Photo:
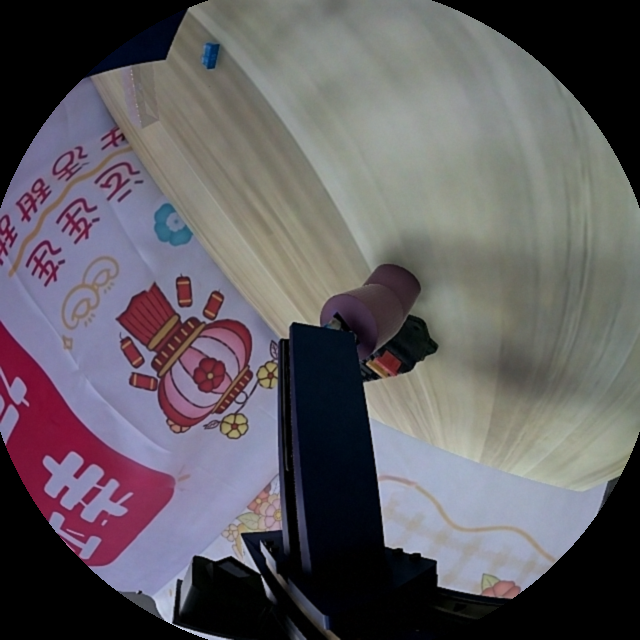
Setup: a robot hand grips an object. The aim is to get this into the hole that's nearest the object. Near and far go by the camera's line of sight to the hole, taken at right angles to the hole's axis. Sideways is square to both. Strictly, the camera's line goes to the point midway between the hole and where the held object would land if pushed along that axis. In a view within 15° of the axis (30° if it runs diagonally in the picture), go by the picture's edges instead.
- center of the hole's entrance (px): [346, 329]
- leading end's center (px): [345, 326]
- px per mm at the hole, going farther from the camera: 1.6
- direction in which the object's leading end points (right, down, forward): [0.46, -0.61, 0.65]
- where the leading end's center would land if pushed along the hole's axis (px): [348, 325]

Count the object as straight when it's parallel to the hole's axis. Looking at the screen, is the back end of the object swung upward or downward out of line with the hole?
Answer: downward

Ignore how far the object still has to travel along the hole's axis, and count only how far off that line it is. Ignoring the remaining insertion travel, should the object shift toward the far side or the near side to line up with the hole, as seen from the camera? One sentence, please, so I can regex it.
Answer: It should shift toward the far side.

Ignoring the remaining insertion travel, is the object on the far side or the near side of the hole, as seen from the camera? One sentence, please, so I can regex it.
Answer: It is on the near side.

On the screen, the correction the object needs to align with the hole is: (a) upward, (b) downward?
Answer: (b) downward
